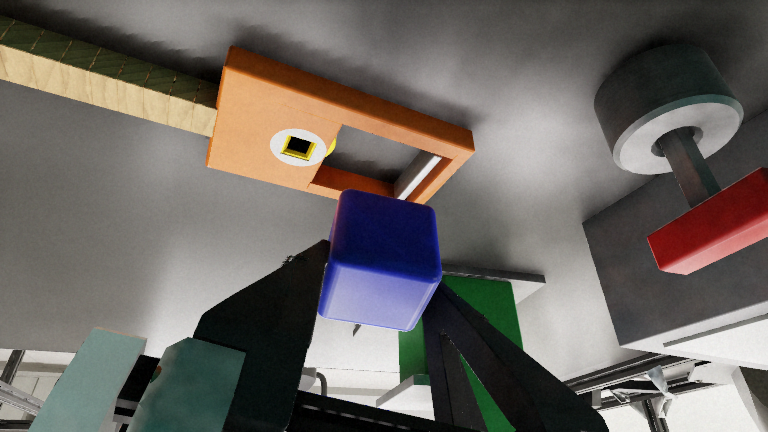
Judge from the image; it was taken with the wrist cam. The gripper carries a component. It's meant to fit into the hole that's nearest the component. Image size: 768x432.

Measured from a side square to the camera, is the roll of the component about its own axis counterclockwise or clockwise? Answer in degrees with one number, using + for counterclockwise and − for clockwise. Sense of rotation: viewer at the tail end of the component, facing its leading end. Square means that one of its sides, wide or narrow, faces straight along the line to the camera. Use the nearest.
-13

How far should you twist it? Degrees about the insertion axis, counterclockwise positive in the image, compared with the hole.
-10

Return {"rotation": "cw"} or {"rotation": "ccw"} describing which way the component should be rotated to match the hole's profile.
{"rotation": "cw"}

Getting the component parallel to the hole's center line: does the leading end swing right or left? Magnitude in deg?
left, 1°

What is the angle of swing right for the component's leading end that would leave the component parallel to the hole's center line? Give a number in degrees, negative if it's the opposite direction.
-1

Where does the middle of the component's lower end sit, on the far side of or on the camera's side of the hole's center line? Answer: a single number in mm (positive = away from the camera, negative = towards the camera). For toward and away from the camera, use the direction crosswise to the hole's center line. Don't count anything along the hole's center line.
-0.4

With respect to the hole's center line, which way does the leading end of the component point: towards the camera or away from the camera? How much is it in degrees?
away, 15°

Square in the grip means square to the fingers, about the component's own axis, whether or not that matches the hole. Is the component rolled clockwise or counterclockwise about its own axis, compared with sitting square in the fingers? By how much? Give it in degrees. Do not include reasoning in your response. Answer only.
counterclockwise, 10°
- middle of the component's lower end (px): (378, 226)
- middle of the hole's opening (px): (379, 171)
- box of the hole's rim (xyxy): [310, 124, 452, 208]
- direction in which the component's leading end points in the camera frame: [0.01, -0.67, 0.74]
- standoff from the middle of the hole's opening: 31.1 mm
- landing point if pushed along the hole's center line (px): (378, 171)
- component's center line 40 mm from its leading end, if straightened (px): (379, 312)
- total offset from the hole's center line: 0.5 mm
